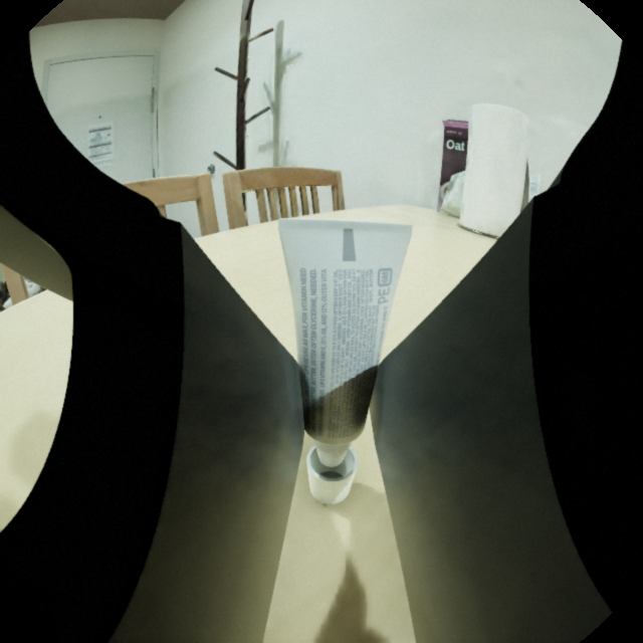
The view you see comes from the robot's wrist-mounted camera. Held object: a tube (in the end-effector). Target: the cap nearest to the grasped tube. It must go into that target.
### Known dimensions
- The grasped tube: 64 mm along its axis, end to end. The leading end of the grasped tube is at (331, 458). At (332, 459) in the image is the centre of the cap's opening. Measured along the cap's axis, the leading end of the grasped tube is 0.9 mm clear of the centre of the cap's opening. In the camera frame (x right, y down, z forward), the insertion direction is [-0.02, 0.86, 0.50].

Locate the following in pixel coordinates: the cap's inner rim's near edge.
(330, 478)
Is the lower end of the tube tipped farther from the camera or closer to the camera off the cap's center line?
Closer
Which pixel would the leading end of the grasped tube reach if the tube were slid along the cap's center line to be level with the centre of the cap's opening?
(330, 460)
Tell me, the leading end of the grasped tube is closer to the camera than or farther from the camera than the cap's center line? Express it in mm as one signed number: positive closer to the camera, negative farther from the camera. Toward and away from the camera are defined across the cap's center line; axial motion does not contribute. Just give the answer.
+0.2
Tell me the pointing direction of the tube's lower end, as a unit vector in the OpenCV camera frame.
[-0.03, 0.90, 0.44]
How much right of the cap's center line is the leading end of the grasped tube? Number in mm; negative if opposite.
-0.4
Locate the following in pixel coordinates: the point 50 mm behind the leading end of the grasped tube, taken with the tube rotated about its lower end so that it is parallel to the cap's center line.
(343, 301)
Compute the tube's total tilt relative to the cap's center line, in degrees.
4°
